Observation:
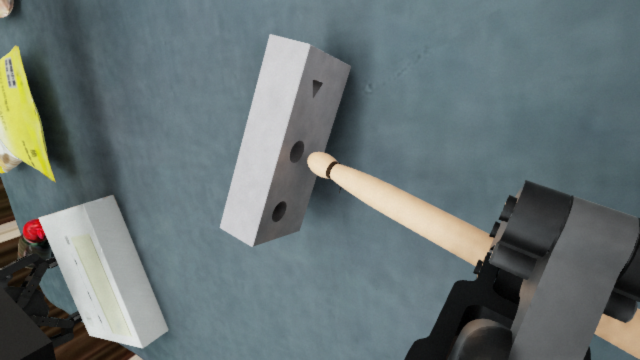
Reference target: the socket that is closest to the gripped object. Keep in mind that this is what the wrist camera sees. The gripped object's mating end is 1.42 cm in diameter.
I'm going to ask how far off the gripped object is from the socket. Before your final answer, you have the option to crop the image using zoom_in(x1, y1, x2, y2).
zoom_in(250, 90, 390, 230)
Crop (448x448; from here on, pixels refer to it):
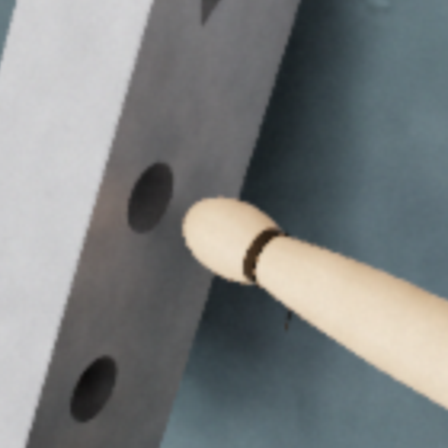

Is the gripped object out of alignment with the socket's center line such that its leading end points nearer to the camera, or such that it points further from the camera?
further

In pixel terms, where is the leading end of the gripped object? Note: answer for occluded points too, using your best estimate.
[191, 216]

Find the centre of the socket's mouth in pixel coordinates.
[150, 198]

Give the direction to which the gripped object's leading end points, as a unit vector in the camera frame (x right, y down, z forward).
[-0.71, -0.41, 0.58]

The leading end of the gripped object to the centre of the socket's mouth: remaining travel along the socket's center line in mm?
12 mm

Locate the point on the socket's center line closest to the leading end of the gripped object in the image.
[198, 217]

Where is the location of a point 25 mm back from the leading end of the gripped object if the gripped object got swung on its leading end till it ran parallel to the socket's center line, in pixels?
[301, 262]

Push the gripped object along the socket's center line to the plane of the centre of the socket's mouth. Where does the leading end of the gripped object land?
[143, 197]
